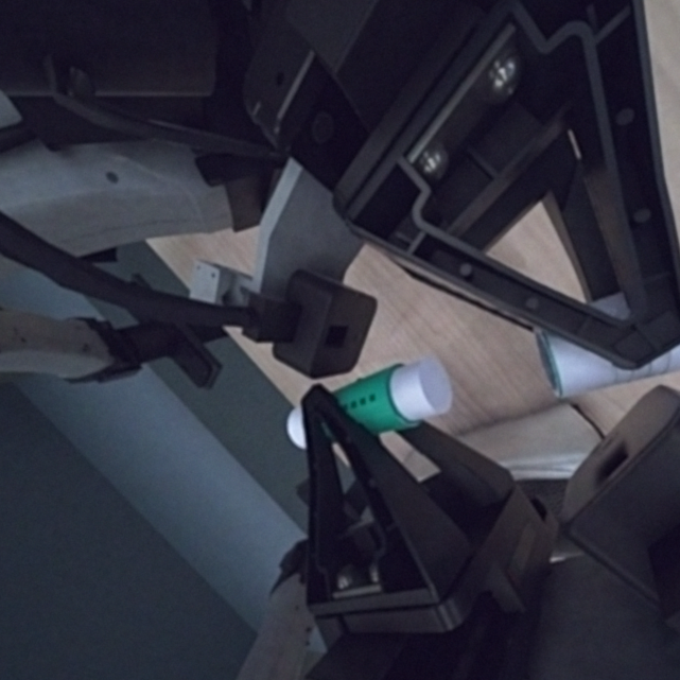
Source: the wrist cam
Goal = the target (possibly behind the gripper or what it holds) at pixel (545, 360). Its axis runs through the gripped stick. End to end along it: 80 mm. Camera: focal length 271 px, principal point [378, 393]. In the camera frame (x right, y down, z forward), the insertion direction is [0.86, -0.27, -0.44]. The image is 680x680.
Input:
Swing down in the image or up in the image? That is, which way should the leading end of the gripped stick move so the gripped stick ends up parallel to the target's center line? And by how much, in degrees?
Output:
Down, 1.1°

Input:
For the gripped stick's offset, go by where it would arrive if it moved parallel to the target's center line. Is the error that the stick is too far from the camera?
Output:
No

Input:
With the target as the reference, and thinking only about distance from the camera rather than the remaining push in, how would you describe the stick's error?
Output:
Closer to the camera than the target

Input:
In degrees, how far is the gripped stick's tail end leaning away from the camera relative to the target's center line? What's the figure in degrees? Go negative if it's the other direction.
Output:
+14.6

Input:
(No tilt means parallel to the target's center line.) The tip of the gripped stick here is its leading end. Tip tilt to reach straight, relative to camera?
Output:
14.6° away from the camera.

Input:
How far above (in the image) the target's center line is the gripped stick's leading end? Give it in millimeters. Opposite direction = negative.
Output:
+2.7

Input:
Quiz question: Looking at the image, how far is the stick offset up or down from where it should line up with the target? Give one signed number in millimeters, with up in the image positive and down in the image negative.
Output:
+2.7 mm

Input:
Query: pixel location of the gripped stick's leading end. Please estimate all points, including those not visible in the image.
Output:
[436, 384]

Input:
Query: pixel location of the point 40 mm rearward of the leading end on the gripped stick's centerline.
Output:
[357, 410]

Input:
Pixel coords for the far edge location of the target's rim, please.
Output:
[542, 361]

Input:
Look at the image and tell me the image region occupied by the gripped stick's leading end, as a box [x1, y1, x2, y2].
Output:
[419, 356, 451, 412]

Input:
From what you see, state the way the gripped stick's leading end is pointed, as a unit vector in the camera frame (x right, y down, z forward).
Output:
[0.72, -0.26, -0.65]

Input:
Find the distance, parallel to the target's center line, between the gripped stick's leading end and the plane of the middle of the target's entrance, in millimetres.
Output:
33.2 mm

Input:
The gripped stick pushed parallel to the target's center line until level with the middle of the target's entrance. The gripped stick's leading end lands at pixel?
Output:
[547, 350]
